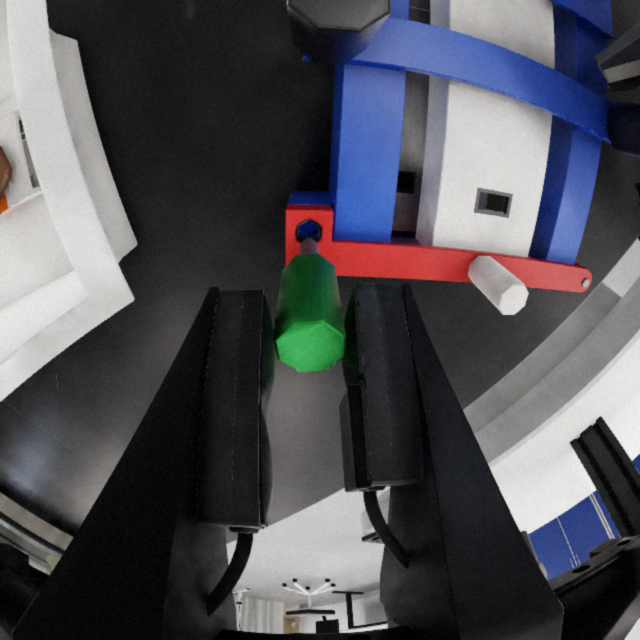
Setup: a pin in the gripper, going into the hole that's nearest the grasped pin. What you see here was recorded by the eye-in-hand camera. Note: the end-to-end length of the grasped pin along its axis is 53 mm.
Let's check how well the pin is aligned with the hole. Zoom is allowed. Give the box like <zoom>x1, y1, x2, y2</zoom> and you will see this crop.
<zoom>260, 200, 360, 300</zoom>
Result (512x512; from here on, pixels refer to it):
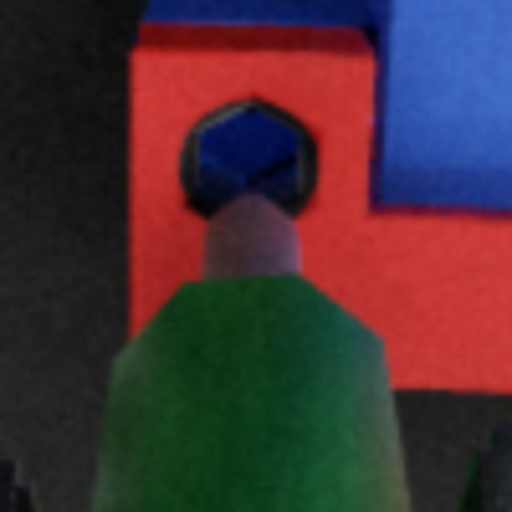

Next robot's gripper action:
Swing the pin's tail end 5 deg nearer to the camera, pivoting on its leading end. Shift the pin 2.1 mm nearer to the camera. Then slide it straight in.
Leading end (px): [250, 212]
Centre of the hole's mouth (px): [249, 168]
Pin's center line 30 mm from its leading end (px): [253, 449]
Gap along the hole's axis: 3.1 mm
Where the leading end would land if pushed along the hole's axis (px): [250, 198]
